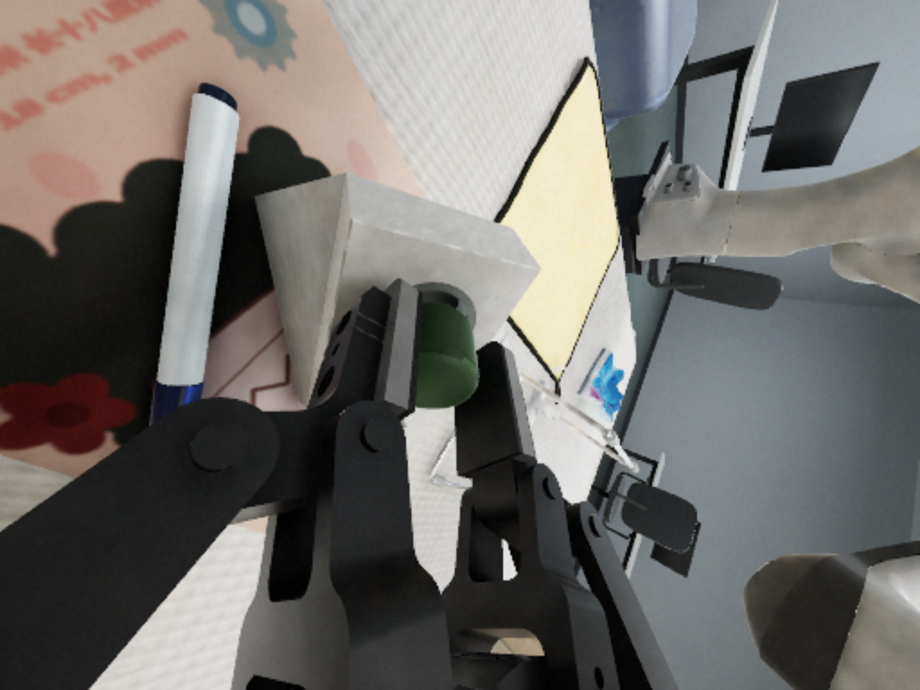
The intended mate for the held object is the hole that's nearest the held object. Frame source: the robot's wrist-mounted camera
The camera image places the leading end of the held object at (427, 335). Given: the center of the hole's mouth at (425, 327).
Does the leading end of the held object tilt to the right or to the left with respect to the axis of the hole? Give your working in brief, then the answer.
Leading end at (427, 335)
20 mm back along its center line: (426, 388)
If it were straight, that would be at (441, 386)
The difference has a component of 14.9 px to the left
At about 3.58 px/mm, that's 14.9 / 3.58 = 4.2 mm
Its back end leans asin(4.2 / 20) = 12° that way, so its leading end points to the right
Answer: Right
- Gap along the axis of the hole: 5.1 mm
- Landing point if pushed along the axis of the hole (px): (424, 324)
